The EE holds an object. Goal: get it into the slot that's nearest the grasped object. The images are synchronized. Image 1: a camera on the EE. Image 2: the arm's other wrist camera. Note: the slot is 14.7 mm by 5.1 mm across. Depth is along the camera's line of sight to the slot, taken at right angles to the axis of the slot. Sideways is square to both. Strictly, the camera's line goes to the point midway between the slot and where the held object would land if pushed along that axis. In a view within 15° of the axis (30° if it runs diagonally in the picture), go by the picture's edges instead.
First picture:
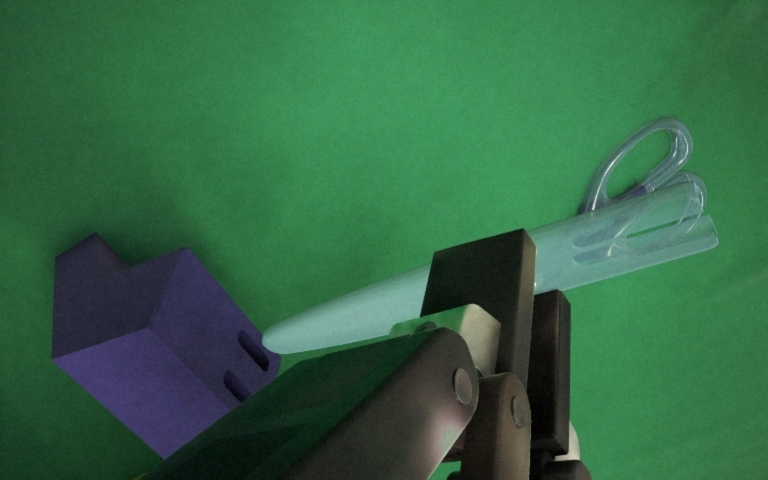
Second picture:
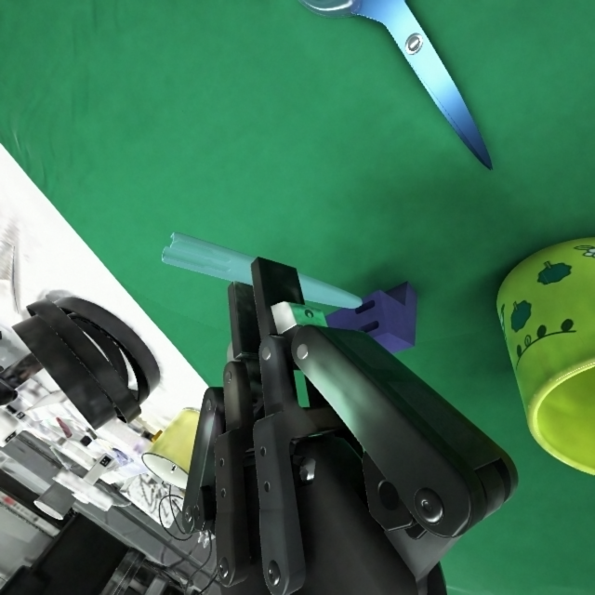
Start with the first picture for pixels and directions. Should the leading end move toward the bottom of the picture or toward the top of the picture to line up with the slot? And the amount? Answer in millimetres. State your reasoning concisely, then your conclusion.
Leading end at (265, 344), slot at (253, 350)
Gap along the axis ≈ 4.0 mm
Pushed straight in, it lands at (253, 347)
Its miss has a component of 2.8 px toward the top of the picture
Scale that way ≈ 3.7 px/mm
Offset = 2.8 / 3.7 = 0.8 mm
So: down, 0.8 mm

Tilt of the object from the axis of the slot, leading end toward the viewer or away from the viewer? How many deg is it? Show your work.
Leading end at (265, 344)
50 mm back along its center line: (422, 297)
If it were straight, that would be at (434, 293)
The difference has a component of 9.9 px toward the viewer
At about 1.31 px/mm, that's 9.9 / 1.31 = 7.6 mm
Its tail end leans asin(7.6 / 50) = 9° that way, so its leading end points away from the viewer
So: away, 9 degrees

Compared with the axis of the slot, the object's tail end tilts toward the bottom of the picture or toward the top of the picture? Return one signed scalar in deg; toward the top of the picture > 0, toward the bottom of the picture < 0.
0
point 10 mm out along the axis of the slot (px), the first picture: (284, 341)
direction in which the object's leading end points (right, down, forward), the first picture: [-0.82, 0.29, 0.49]
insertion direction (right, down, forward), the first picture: [-0.89, 0.30, 0.35]
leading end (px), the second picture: (360, 304)
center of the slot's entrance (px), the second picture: (364, 307)
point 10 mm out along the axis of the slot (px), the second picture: (354, 301)
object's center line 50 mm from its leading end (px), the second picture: (295, 285)
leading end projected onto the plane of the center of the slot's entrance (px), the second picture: (364, 306)

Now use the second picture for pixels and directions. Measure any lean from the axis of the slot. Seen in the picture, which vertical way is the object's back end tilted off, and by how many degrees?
Down, 9°
